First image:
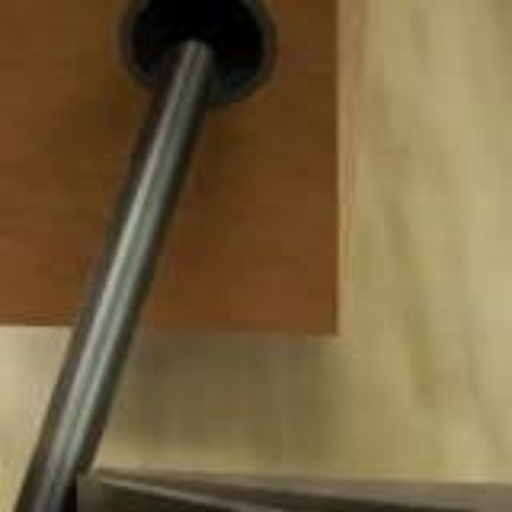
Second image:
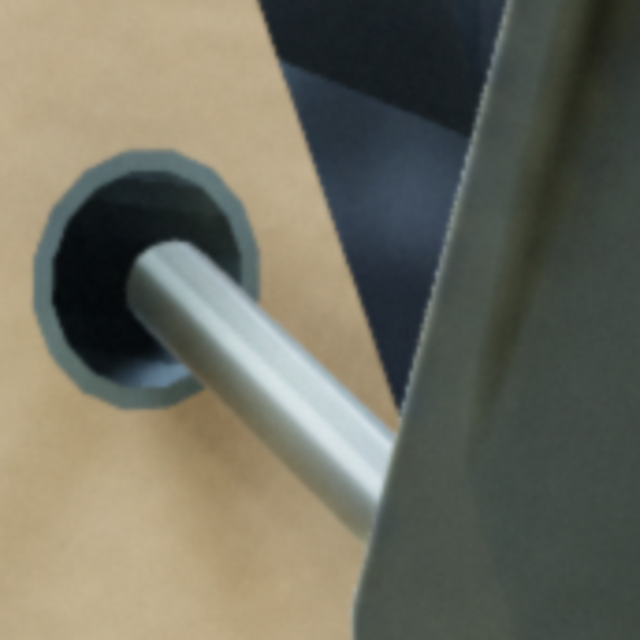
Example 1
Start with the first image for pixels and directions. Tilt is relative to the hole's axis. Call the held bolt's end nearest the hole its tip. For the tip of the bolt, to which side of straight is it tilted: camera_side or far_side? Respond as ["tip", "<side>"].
["tip", "camera_side"]
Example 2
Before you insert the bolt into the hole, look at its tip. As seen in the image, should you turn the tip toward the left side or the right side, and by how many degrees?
The left side, 4 degrees
